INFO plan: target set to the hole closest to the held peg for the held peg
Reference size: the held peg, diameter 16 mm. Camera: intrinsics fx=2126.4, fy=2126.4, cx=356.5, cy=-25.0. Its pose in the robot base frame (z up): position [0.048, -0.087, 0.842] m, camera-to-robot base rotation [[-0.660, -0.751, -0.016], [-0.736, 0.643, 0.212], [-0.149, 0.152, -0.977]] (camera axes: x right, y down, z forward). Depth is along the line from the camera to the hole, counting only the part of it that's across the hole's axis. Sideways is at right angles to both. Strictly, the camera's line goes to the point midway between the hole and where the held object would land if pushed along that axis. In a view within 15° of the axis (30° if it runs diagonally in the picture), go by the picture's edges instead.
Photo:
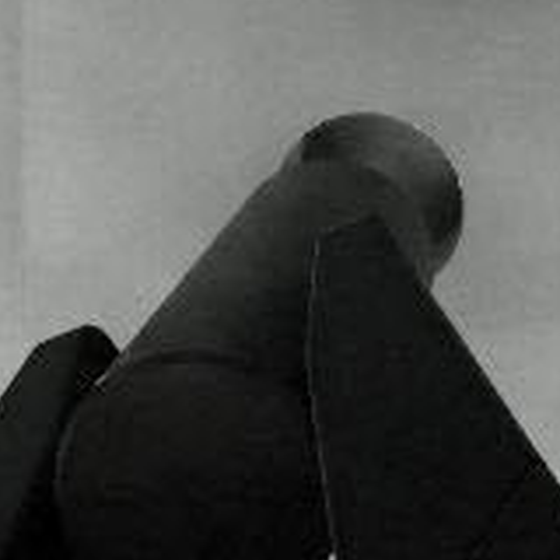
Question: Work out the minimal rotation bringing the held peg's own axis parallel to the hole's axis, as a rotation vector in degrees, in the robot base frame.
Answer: [-1, -1, 0]
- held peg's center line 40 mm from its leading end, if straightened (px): (222, 453)
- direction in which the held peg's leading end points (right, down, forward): [0.14, -0.13, 0.98]
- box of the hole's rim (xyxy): [273, 113, 462, 298]
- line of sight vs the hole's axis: 17.1°
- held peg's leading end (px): (332, 259)
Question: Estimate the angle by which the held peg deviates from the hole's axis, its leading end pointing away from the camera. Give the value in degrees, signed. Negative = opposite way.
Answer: 1.4
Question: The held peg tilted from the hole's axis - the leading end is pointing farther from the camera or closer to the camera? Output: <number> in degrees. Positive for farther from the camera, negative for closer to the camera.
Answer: 1.4
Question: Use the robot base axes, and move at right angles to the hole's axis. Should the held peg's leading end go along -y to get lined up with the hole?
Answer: no
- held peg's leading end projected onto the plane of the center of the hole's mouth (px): (375, 182)
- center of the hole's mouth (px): (368, 206)
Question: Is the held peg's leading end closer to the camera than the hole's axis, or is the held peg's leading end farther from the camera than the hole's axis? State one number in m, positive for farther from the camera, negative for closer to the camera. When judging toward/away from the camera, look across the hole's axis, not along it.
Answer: -0.0023
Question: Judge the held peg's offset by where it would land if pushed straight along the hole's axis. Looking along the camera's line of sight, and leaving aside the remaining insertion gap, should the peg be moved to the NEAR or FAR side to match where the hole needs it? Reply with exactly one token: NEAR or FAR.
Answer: FAR
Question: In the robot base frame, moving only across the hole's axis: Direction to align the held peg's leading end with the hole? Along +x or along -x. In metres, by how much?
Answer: -x, 0.0012 m
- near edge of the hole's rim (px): (413, 125)
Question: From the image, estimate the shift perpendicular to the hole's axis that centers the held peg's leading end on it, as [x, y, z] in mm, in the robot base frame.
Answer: [-1.2, 2.0, 0.0]
